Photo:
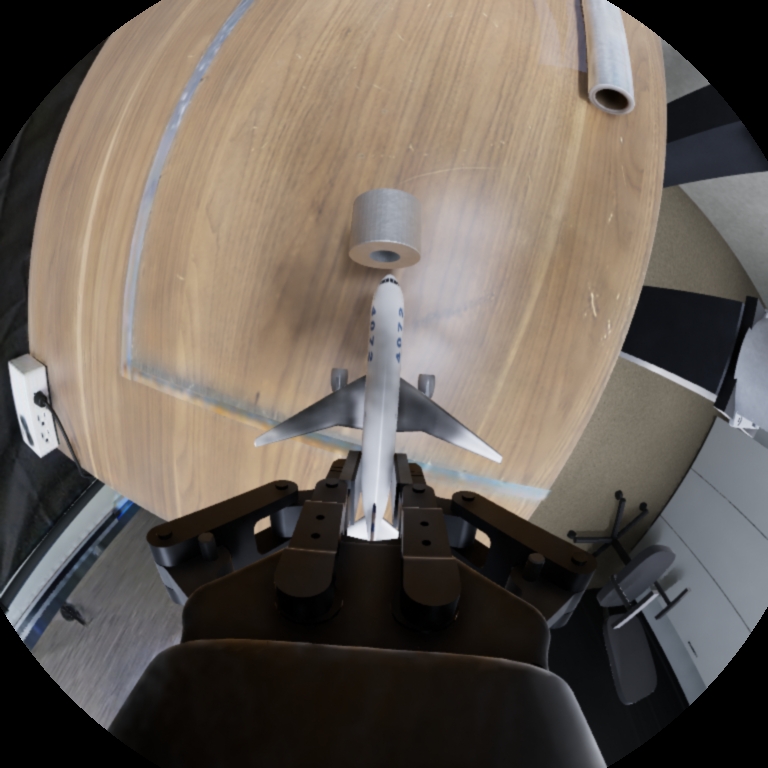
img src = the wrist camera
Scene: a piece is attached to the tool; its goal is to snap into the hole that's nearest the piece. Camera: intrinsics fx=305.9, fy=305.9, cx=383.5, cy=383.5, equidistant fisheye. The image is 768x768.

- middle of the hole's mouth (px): [384, 256]
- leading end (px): [390, 274]
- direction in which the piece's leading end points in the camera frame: [0.07, -1.00, -0.01]

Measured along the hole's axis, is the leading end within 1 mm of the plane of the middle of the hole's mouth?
no
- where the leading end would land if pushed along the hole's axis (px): [391, 256]
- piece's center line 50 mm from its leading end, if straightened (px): [384, 372]

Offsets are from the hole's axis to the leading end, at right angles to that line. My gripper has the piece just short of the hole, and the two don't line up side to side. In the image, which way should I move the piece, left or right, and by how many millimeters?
Left, 3 mm

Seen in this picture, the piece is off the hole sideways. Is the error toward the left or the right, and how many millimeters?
Toward the right, 3 mm

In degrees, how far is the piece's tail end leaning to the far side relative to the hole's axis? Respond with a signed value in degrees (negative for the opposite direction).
0

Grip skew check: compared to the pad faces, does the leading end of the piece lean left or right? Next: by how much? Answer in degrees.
right, 1°

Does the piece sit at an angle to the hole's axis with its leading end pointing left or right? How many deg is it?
right, 1°
